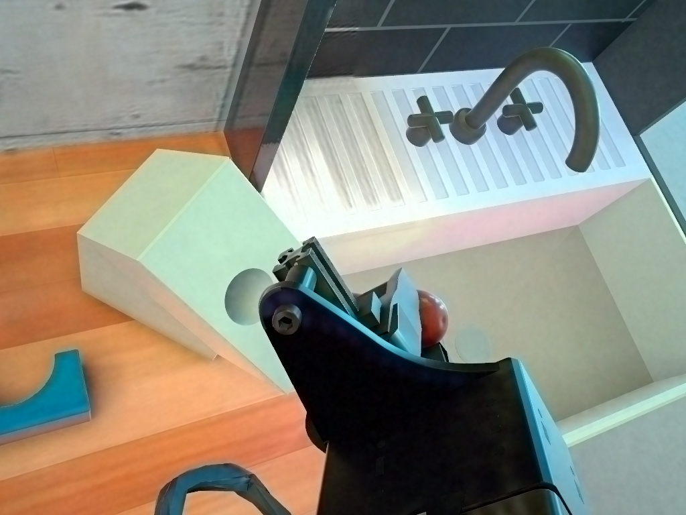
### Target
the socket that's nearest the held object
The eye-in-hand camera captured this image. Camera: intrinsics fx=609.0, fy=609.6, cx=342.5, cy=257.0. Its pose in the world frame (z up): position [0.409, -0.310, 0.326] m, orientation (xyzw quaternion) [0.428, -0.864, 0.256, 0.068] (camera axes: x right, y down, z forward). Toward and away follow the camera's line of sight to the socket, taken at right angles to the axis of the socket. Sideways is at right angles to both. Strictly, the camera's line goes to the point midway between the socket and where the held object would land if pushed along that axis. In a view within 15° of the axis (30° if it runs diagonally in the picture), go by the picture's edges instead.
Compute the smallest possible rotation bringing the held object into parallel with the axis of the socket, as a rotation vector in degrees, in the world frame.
[-11, -2, -9]
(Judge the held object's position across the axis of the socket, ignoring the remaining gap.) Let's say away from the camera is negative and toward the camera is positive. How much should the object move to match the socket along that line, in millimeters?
-2.5 mm
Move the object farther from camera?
Yes
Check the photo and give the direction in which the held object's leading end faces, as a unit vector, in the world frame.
[0.57, 0.24, -0.78]
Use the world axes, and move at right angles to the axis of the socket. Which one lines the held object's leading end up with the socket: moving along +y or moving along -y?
-y
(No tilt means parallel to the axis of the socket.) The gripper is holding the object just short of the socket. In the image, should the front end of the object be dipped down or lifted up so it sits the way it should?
up
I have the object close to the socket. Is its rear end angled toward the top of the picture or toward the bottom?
Top
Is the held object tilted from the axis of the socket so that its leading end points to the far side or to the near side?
Near side
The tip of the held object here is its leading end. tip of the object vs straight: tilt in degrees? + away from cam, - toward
-7°
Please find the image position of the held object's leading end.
(271, 305)
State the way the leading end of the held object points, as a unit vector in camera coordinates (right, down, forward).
[-0.79, -0.02, 0.61]
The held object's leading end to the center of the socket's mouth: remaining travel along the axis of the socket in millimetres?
18.1 mm
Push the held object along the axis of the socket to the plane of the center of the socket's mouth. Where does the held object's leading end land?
(245, 294)
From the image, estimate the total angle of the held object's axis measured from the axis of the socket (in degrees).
14 degrees
